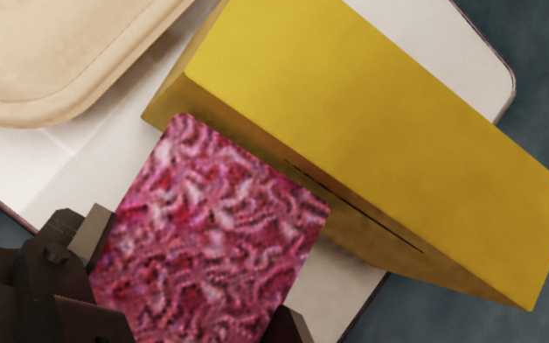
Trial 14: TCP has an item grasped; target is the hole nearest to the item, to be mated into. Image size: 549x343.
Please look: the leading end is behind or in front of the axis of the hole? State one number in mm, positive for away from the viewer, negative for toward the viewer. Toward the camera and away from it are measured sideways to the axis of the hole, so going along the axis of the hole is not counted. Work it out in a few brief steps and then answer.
Leading end at [259, 159], hole at [356, 208]
Gap along the axis ≈ 3.3 mm
Pushed straight in, it lands at [265, 150]
Its miss has a component of 7.0 px toward the viewer
Scale that way ≈ 0.72 px/mm
Offset = 7.0 / 0.72 = 9.7 mm
Answer: -9.7

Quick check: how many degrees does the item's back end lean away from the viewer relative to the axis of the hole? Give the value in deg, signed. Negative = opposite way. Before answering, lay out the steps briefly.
Leading end at [259, 159]
50 mm back along its center line: [173, 309]
If it were straight, that would be at [171, 309]
The difference has a component of 1.4 px away from the viewer
At about 0.56 px/mm, that's 1.4 / 0.56 = 2.5 mm
Its back end leans asin(2.5 / 50) = 3° that way, so its leading end points toward the viewer
Answer: 3
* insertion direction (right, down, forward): [0.49, -0.85, 0.21]
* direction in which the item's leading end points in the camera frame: [0.49, -0.86, 0.16]
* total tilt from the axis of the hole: 3°
